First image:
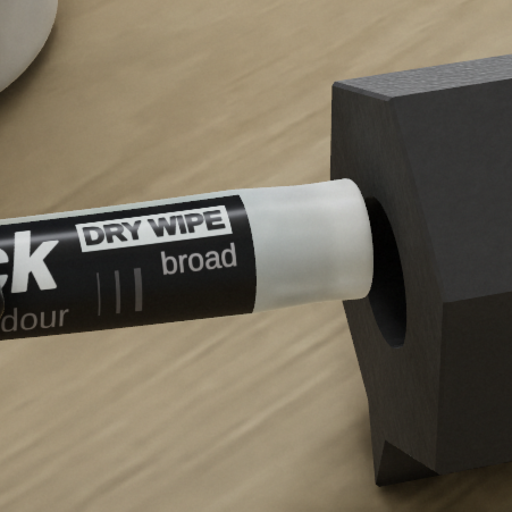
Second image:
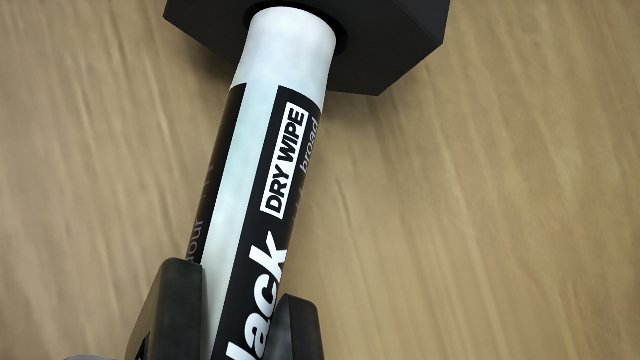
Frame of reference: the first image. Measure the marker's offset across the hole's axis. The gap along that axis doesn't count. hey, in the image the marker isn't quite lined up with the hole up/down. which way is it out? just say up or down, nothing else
up
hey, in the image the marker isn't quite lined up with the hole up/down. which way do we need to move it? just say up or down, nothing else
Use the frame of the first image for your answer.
down
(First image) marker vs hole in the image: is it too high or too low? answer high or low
high
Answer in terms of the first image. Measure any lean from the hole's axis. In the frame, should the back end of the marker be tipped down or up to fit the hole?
down
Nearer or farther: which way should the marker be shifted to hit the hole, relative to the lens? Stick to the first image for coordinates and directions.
Farther
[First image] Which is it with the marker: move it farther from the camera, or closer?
Move it farther from the camera, 3 mm.
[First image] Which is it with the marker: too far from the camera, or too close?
Too close to the camera, 3 mm.
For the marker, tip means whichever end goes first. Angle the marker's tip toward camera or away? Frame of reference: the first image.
toward
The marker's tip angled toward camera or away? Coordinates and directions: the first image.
away
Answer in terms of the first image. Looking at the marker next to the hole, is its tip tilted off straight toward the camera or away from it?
Its tip is tilted off away from the camera.
